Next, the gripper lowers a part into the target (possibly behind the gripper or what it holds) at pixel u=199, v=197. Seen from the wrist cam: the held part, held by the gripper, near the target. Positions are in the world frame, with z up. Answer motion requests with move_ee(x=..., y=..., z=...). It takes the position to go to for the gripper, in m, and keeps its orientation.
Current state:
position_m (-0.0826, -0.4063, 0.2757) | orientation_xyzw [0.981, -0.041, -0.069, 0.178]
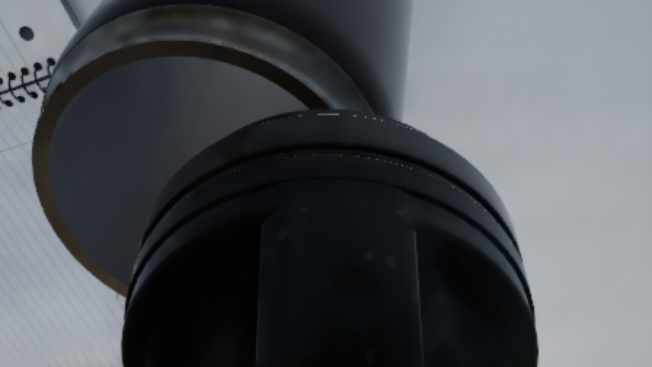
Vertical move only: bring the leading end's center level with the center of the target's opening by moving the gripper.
move_ee(x=-0.0826, y=-0.4063, z=0.2693)
